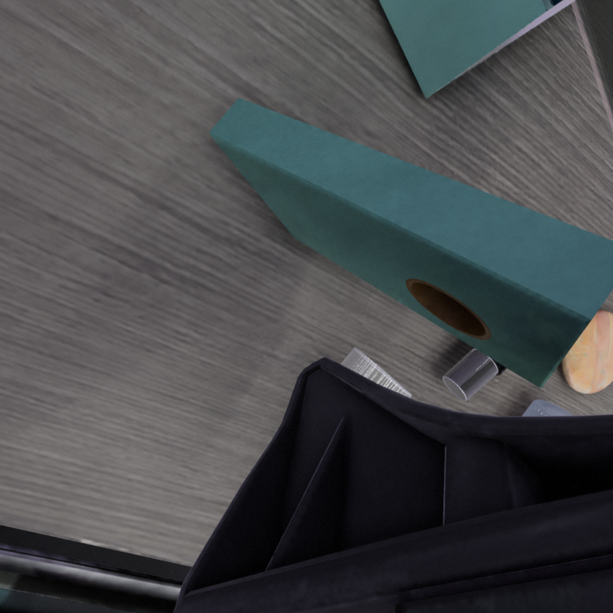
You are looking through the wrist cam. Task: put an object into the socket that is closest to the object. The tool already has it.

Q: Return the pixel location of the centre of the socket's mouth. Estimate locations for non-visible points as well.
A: (446, 309)
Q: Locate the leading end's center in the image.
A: (383, 370)
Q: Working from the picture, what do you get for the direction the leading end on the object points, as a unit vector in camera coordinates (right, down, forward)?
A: [0.64, -0.77, 0.02]
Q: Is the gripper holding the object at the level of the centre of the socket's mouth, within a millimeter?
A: no
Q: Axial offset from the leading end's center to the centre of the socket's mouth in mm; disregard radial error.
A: 28.4 mm
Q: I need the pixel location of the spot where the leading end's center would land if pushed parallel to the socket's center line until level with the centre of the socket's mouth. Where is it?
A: (430, 306)
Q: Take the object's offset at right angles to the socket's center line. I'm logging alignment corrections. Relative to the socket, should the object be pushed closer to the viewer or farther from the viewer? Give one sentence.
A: It should be pushed closer to the viewer.
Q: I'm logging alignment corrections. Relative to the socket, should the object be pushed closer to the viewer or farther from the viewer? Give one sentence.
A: It should be pushed closer to the viewer.
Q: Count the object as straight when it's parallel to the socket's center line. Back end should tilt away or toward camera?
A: toward
